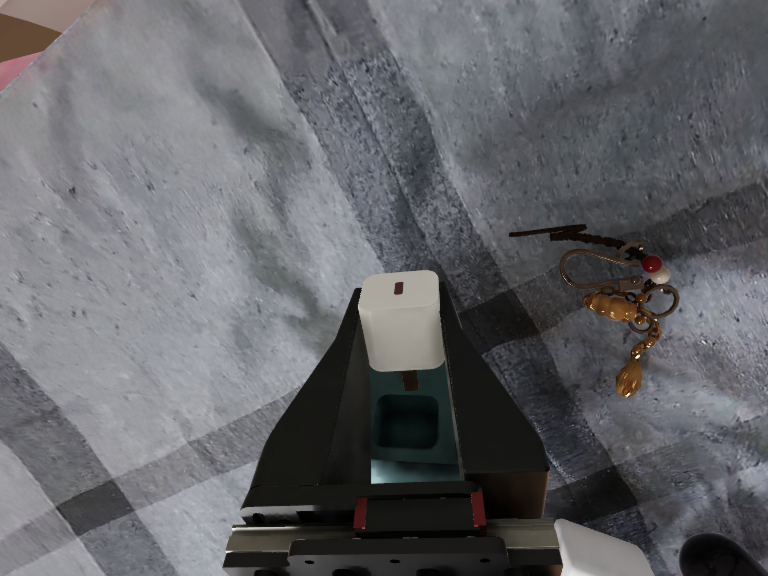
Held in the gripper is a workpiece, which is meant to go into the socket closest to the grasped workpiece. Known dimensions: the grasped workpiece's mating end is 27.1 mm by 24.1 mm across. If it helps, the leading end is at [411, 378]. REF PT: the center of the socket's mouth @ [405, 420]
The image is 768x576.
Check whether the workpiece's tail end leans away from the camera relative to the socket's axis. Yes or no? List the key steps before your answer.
If it were straight, the workpiece would be seen about 33° from end-on
It's seen about 47° from end-on
Its tail end leans 47 - 33 = 14° away from the camera, so its leading end points towards the camera
So: Yes

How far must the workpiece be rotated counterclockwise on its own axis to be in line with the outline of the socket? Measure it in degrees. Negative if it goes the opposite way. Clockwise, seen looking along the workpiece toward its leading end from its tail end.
-4

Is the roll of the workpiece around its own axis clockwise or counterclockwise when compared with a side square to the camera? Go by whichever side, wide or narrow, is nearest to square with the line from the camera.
Clockwise

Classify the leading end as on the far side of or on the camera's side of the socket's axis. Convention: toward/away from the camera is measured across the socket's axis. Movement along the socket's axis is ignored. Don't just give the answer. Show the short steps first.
Leading end at [411, 378], socket at [405, 420]
Gap along the axis ≈ 20.3 mm
Pushed straight in, it lands at [416, 403]
Its miss has a component of 14.3 px away from the camera
Scale that way ≈ 2.04 px/mm
Offset = 14.3 / 2.04 = 7.0 mm
So: Far side

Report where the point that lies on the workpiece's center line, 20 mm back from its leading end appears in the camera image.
[406, 341]

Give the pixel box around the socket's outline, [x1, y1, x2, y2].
[370, 394, 439, 450]

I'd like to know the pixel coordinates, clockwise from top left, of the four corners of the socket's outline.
[377, 394], [439, 396], [436, 450], [370, 446]

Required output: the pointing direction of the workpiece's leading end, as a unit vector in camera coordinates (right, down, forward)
[0.14, 0.85, 0.51]

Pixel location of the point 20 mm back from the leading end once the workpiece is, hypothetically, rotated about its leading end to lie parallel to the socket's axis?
[406, 350]
